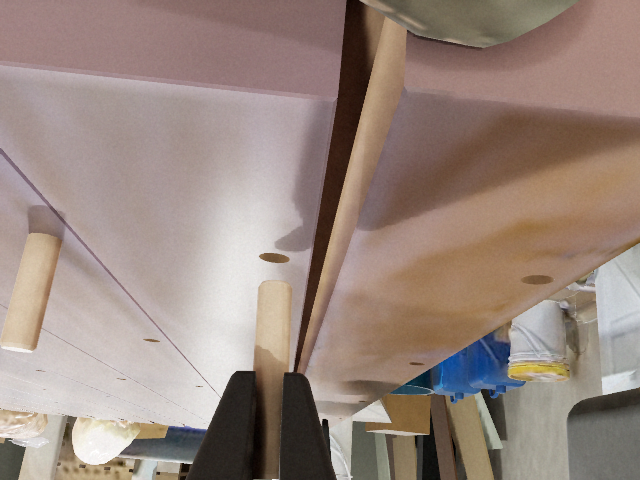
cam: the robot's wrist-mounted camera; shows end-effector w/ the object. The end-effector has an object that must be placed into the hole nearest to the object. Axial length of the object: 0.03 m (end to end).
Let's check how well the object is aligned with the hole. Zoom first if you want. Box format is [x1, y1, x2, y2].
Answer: [140, 210, 400, 470]
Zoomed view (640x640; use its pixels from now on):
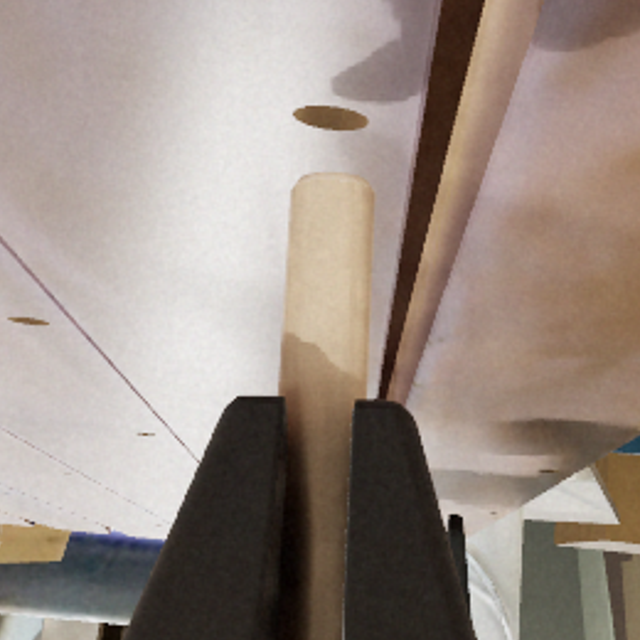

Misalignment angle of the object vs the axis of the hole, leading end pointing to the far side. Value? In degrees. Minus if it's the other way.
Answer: 1.1

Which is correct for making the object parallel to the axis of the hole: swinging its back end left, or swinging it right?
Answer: Left

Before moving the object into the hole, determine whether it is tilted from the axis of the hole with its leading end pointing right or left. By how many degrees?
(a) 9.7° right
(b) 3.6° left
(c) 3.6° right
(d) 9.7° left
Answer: b

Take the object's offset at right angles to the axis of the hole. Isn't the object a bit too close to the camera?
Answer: Yes
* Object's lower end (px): [333, 182]
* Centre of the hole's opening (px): [330, 118]
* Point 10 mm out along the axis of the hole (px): [314, 257]
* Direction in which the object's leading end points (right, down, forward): [0.02, -0.93, 0.36]
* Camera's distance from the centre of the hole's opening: 10.7 cm
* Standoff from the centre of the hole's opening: 5.4 mm
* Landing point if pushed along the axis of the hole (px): [342, 106]
